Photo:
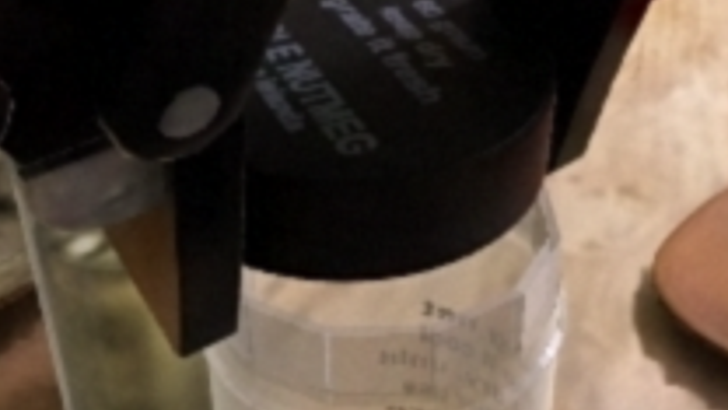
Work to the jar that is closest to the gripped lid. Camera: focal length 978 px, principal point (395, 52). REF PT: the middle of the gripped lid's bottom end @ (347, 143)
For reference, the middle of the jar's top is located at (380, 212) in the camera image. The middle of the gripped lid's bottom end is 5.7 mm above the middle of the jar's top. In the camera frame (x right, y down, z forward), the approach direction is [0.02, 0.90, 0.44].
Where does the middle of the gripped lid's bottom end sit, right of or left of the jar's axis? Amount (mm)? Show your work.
Leading end at (347, 143), jar at (380, 212)
Gap along the axis ≈ 5.7 mm
Pushed straight on, it lands at (349, 180)
Its miss has a component of 29.7 px left
Scale that way ≈ 7.86 px/mm
Offset = 29.7 / 7.86 = 3.8 mm
Answer: 3.8 mm left
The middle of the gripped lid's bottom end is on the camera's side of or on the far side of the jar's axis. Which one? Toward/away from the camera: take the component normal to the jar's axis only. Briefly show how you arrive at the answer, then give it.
Leading end at (347, 143), jar at (380, 212)
Gap along the axis ≈ 5.7 mm
Pushed straight on, it lands at (349, 180)
Its miss has a component of 33.3 px away from the camera
Scale that way ≈ 4.5 px/mm
Offset = 33.3 / 4.5 = 7.4 mm
Answer: Far side
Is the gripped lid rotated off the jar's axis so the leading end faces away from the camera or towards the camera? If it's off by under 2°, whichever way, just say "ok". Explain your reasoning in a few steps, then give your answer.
Leading end at (347, 143)
10 mm back along its center line: (346, 77)
If it were straight, that would be at (343, 73)
The difference has a component of 3.3 px towards the camera
At about 3.74 px/mm, that's 3.3 / 3.74 = 0.9 mm
Its tail end leans asin(0.9 / 10) = 5° that way, so its leading end points away from the camera
Answer: Away
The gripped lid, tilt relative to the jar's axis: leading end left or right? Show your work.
Leading end at (347, 143)
10 mm back along its center line: (346, 77)
If it were straight, that would be at (343, 73)
The difference has a component of 2.9 px right
At about 8.13 px/mm, that's 2.9 / 8.13 = 0.4 mm
Its tail end leans asin(0.4 / 10) = 2° that way, so its leading end points left
Answer: Left
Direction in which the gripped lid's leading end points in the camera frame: [-0.02, 0.86, 0.52]
